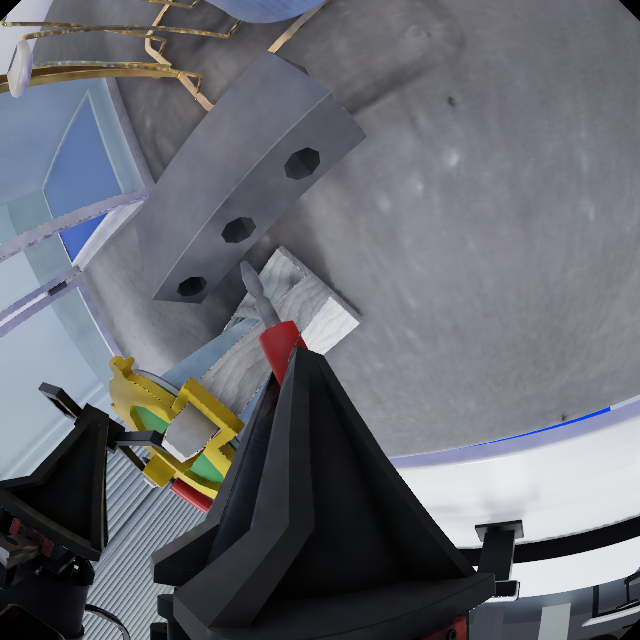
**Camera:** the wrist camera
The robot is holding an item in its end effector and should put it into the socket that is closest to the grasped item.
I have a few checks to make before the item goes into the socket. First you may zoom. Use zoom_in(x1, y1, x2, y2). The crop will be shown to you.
zoom_in(90, 170, 310, 390)
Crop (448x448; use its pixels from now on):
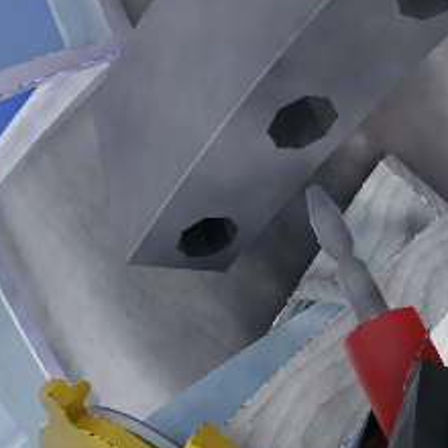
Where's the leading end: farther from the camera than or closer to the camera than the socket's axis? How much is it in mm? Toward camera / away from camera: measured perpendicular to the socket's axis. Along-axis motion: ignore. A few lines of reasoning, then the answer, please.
Leading end at (311, 188), socket at (303, 123)
Gap along the axis ≈ 18.4 mm
Pushed straight in, it lands at (282, 124)
Its miss has a component of 8.3 px closer to the camera
Scale that way ≈ 3.0 px/mm
Offset = 8.3 / 3.0 = 2.8 mm
Final answer: Closer, 2.8 mm
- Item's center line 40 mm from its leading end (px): (399, 367)
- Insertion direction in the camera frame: [-0.47, -0.83, 0.31]
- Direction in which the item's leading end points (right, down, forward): [-0.47, -0.83, 0.29]
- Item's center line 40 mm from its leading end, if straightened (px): (399, 366)
